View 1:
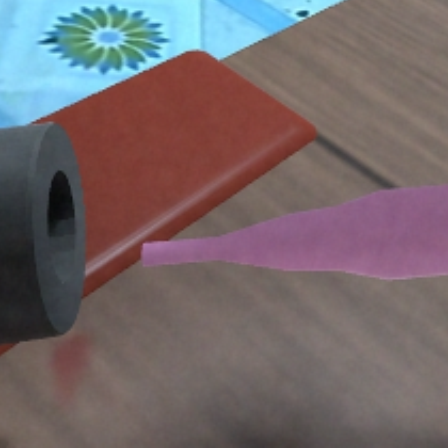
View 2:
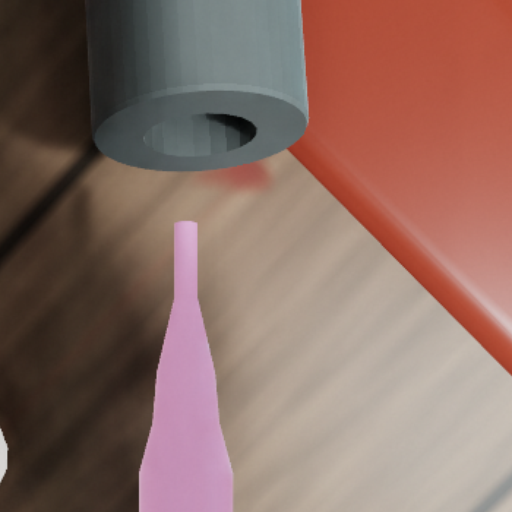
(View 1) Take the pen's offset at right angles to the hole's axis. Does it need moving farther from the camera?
No.

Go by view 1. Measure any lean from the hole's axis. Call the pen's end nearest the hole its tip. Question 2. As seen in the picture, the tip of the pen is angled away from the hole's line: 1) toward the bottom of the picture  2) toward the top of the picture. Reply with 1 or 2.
2

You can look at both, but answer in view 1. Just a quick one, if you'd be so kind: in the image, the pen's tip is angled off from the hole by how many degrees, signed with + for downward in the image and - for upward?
-3°

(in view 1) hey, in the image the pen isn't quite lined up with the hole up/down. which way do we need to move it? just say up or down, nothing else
up

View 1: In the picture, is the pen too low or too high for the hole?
It's too low in the picture.

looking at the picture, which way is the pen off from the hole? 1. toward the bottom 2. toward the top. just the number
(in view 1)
1
